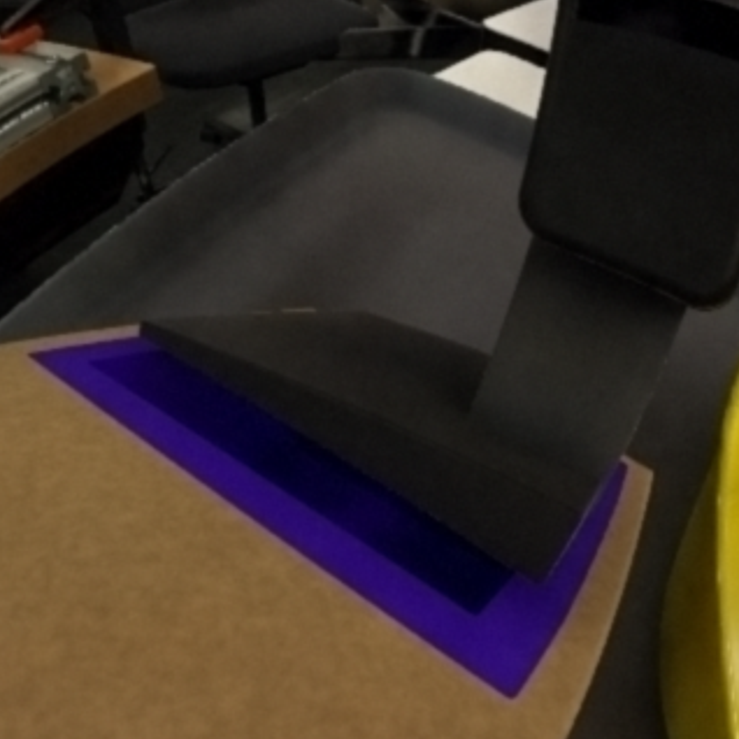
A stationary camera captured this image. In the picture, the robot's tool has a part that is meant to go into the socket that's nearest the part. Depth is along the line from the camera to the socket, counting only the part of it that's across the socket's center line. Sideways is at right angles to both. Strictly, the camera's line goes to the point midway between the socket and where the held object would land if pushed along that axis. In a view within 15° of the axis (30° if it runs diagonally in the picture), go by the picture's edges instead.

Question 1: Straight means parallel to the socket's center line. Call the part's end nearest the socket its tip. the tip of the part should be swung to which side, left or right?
right
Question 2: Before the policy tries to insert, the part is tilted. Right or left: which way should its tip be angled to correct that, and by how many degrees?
Right, 2.1 degrees
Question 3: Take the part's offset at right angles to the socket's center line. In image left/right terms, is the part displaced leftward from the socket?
No
